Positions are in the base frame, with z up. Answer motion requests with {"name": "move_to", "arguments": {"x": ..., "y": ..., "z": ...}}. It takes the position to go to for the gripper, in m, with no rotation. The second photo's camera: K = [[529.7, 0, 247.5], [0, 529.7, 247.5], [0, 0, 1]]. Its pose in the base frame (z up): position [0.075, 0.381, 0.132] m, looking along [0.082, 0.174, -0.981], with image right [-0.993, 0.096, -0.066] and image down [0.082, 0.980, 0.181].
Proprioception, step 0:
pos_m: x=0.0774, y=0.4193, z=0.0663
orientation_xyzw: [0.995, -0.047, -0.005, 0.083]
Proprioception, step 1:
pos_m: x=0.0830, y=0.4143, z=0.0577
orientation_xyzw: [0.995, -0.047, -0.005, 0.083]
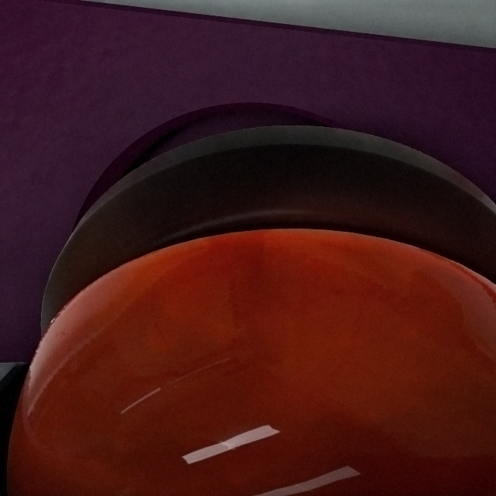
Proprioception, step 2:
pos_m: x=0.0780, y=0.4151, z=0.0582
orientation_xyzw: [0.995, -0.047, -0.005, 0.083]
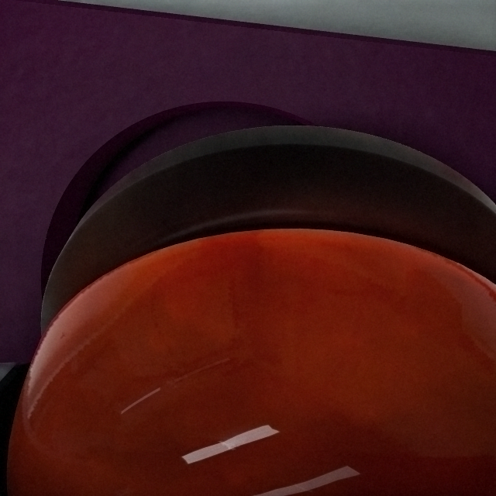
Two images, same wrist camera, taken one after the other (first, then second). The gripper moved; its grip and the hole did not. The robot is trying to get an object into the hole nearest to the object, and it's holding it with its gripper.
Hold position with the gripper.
{"name": "move_to", "arguments": {"x": 0.0780, "y": 0.4151, "z": 0.0582}}
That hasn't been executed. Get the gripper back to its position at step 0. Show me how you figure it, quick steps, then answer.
Now at x=0.0780, y=0.4151, z=0.0582
Move by x=-0.0006, y=0.0042, z=0.0081
x: 0.0780 - 0.0006 = 0.0774
y: 0.4151 + 0.0042 = 0.4193
z: 0.0582 + 0.0081 = 0.0663
=> {"name": "move_to", "arguments": {"x": 0.0774, "y": 0.4193, "z": 0.0663}}
